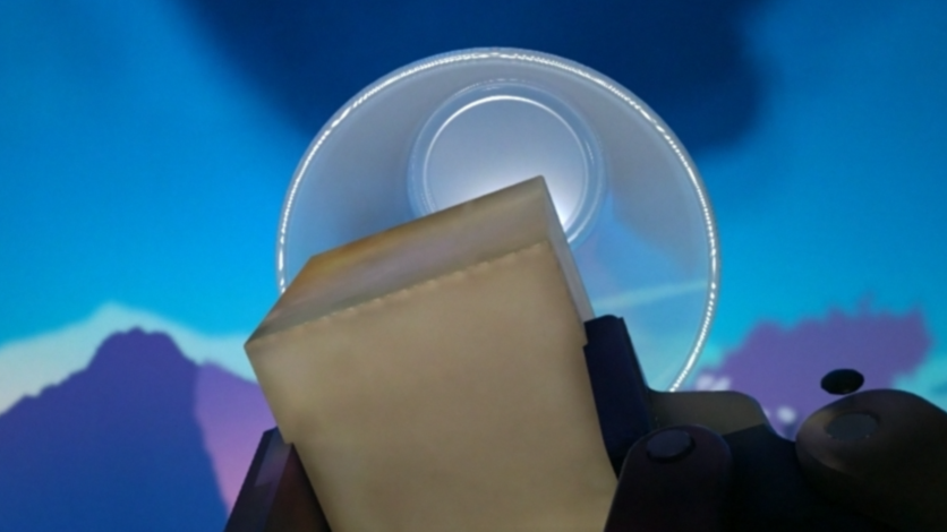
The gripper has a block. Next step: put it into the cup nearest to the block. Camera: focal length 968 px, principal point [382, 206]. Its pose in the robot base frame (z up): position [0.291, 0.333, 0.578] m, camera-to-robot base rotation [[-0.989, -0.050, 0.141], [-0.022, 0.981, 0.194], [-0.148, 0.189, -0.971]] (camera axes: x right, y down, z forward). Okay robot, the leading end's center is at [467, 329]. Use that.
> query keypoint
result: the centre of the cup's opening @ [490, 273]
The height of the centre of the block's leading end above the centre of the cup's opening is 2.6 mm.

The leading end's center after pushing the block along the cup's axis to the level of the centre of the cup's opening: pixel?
[468, 325]
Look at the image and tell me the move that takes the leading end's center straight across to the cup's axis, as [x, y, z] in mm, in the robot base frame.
[-4.0, -11.4, 0.0]
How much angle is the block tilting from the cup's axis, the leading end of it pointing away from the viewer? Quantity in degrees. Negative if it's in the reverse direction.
-2
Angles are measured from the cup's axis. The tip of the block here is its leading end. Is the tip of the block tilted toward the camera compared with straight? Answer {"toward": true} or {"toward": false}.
{"toward": true}
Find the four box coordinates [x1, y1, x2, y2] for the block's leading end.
[309, 173, 628, 472]
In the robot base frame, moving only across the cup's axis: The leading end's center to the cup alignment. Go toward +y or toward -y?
-y
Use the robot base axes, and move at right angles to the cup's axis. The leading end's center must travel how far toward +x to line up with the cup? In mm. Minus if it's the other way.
-4.0
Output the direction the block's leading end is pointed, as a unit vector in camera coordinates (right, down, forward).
[0.14, -0.22, 0.96]
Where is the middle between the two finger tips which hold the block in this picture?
[461, 413]
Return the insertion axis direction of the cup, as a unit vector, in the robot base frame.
[0.00, 0.00, -1.00]
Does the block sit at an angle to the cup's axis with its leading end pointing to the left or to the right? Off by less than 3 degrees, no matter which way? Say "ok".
ok
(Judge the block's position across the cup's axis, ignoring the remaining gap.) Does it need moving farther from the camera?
No.
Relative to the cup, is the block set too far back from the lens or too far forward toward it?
Too far back from the lens, 11.8 mm.
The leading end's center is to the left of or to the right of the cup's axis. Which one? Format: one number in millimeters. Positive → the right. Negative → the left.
-2.5
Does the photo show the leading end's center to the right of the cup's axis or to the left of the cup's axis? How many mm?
left, 2.5 mm
